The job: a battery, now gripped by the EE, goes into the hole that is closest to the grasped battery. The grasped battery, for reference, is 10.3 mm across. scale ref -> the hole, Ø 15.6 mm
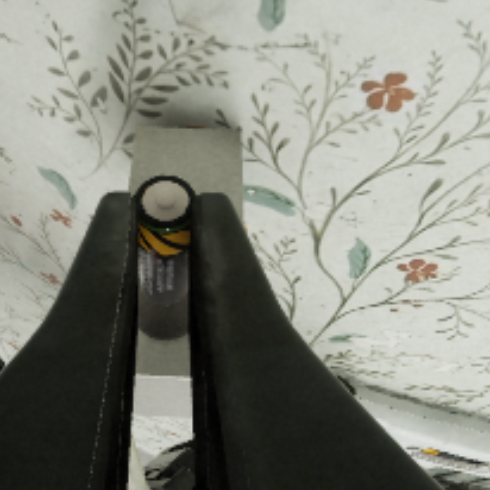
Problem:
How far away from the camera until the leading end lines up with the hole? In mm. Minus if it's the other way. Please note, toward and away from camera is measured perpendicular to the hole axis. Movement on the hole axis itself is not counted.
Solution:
-0.1
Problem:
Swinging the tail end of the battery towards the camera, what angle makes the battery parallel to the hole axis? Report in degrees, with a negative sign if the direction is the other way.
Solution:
-6
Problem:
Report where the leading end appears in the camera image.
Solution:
(164, 284)
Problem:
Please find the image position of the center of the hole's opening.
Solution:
(165, 311)
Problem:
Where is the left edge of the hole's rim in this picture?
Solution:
(132, 310)
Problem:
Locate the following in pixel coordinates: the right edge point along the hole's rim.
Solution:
(198, 311)
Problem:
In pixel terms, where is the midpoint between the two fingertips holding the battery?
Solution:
(165, 223)
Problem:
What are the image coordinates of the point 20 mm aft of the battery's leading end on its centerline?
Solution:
(165, 252)
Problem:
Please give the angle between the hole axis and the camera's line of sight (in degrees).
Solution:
22
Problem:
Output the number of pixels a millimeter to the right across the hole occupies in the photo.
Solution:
4.3
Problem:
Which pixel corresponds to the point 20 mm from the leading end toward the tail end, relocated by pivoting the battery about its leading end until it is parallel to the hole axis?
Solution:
(166, 242)
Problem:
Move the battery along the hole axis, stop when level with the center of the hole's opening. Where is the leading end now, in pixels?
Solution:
(163, 310)
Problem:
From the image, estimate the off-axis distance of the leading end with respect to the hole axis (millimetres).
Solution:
0.4
